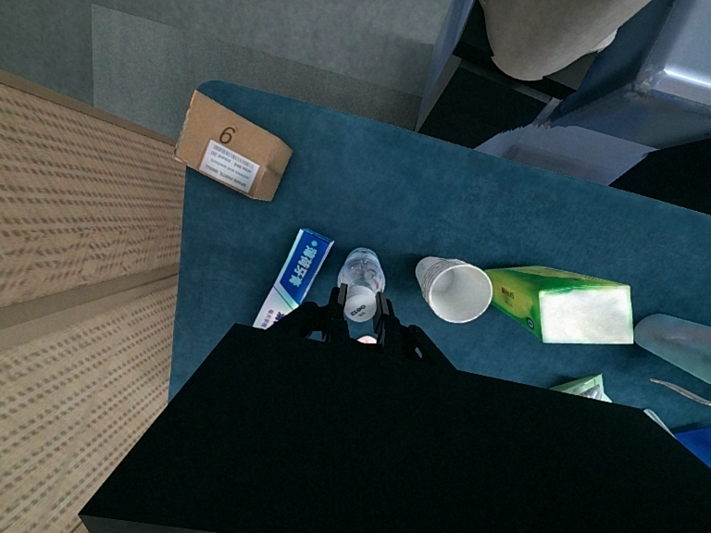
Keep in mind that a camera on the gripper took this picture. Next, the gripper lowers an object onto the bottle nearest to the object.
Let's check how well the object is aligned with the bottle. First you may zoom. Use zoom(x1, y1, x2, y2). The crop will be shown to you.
zoom(320, 250, 420, 350)
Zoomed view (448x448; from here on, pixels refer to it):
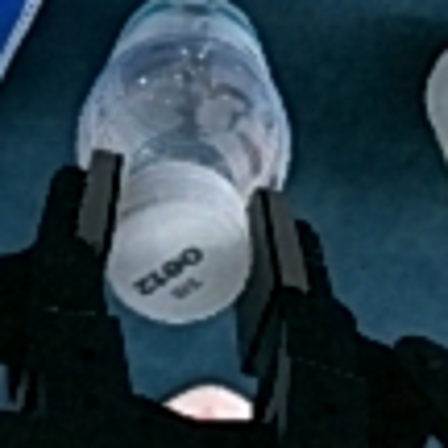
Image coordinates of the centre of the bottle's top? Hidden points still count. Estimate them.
x=179, y=205
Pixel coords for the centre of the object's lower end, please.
x=176, y=221
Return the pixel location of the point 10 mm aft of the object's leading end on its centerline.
x=176, y=247
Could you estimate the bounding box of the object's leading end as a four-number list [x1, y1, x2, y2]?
[106, 159, 246, 278]
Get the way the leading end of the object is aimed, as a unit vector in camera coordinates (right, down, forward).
[0.02, -0.41, 0.91]
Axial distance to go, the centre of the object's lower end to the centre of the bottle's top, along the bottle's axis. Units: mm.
Hard to tell from this far: probably 0 to 20 mm. A closer look would help.
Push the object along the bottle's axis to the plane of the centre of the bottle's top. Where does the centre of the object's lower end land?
x=177, y=206
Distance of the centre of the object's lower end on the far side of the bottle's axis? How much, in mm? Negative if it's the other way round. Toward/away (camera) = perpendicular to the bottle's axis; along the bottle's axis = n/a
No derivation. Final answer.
0.2
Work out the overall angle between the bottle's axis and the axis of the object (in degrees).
11
